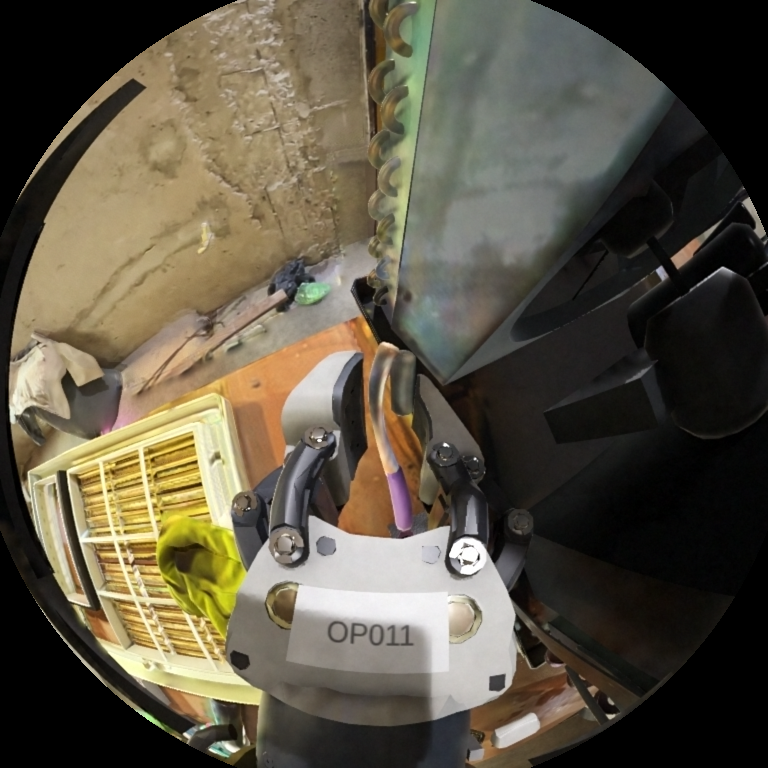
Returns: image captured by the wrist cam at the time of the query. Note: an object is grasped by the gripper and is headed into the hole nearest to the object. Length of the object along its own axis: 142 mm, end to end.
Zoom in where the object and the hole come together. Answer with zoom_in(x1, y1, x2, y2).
zoom_in(360, 470, 460, 570)
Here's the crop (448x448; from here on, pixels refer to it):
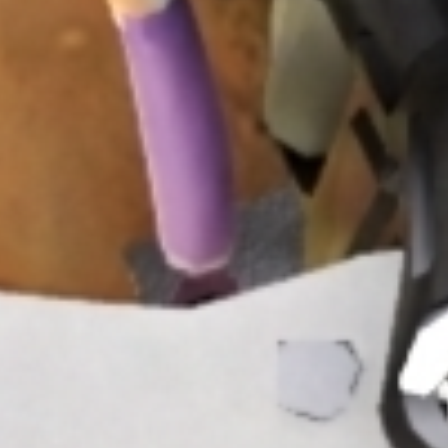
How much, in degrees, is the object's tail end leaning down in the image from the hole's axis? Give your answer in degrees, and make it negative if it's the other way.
-15
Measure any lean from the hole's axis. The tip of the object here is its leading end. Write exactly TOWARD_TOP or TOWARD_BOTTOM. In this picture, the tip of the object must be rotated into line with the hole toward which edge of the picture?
TOWARD_TOP
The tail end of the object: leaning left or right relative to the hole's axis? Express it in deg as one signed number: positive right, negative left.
-1
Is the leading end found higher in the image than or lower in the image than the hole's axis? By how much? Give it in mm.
8.6 mm higher
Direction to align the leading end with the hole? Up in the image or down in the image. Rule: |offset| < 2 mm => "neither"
down
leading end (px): (199, 242)
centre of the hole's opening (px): (208, 305)
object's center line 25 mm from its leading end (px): (190, 160)
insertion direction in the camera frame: [0.10, 0.69, 0.72]
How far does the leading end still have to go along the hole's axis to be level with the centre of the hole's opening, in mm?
Unclear from nearly end-on: roughly 9 to 33 mm. A look from the side would help.
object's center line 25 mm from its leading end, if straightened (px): (193, 198)
